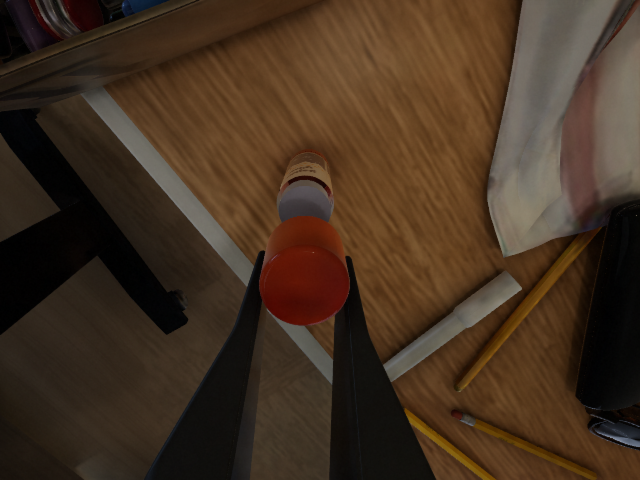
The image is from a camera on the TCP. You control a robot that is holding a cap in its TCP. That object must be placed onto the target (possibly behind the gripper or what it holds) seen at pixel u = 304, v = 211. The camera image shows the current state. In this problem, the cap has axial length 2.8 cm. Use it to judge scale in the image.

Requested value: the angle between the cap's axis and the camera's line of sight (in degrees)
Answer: 23°

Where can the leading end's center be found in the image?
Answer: [304, 251]

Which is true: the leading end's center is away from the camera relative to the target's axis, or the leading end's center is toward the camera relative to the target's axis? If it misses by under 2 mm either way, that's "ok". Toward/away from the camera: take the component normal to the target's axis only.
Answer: away

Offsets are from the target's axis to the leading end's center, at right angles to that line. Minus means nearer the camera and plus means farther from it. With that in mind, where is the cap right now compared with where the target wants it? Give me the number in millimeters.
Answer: +5.0 mm

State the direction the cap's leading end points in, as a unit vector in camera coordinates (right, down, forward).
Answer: [-0.05, -0.37, 0.93]

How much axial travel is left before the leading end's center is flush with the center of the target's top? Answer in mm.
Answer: 31.6 mm

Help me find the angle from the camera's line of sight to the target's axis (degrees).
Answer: 17°
